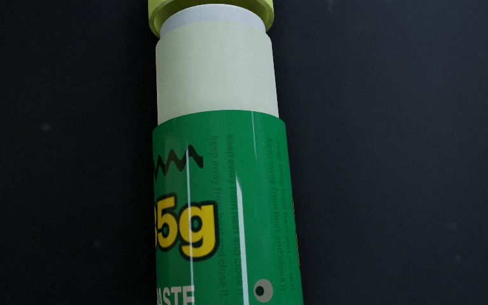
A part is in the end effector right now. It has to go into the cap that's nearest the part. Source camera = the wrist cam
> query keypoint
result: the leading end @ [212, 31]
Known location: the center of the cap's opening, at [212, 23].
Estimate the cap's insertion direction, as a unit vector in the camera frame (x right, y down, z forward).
[-0.08, -0.97, 0.23]
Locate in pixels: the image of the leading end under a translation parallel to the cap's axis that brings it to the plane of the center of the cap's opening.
[212, 19]
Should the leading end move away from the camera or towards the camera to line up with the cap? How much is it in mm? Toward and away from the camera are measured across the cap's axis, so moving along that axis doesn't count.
Away, 2.0 mm
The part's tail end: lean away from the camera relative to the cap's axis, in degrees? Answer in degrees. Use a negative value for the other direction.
-1
